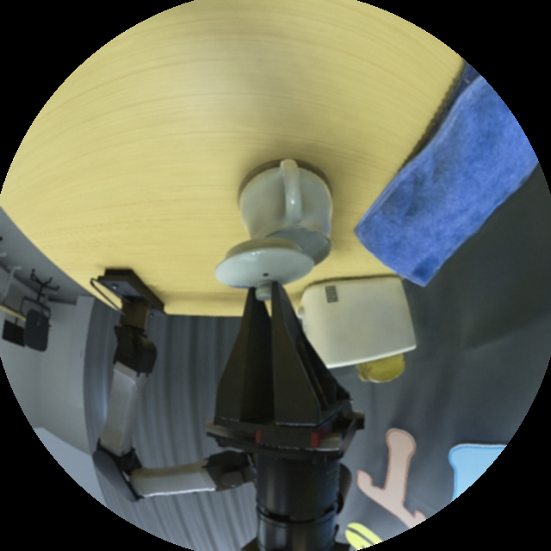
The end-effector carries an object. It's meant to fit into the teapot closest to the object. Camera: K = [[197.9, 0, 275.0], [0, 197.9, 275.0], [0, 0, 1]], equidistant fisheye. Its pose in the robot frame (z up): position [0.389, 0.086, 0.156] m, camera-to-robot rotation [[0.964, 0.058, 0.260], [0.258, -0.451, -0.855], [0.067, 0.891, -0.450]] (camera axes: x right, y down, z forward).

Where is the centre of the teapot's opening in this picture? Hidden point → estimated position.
[292, 254]
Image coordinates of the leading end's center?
[263, 257]
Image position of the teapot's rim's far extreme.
[292, 271]
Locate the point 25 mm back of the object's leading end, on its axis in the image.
[267, 293]
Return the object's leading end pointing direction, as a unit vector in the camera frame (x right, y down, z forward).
[-0.12, -0.93, 0.35]
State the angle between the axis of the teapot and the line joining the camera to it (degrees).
57.6°
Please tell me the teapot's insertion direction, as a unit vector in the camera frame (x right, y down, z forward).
[-0.07, -0.89, 0.45]
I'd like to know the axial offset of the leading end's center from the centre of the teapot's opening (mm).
13.3 mm
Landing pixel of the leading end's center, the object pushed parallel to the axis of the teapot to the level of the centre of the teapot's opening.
[262, 240]
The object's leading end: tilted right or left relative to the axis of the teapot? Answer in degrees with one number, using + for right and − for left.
-2.4
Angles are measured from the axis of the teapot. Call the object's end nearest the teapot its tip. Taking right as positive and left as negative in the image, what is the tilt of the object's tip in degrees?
-2.4°
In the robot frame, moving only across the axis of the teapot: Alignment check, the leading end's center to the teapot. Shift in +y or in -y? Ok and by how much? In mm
-y, 12.5 mm
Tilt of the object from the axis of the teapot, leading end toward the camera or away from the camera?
toward
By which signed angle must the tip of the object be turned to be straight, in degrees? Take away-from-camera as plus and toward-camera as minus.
+6.5°
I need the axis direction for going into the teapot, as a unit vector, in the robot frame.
[0.00, 0.00, -1.00]
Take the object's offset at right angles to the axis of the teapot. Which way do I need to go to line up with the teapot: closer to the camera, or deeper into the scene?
Deeper into the scene.
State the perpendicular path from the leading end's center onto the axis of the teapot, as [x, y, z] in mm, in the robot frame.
[26.6, -12.5, 0.0]
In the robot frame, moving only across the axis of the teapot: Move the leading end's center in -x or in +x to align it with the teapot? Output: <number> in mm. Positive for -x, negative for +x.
-26.6
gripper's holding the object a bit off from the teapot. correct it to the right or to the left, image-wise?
to the right
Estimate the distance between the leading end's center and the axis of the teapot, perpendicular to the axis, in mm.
29.4 mm
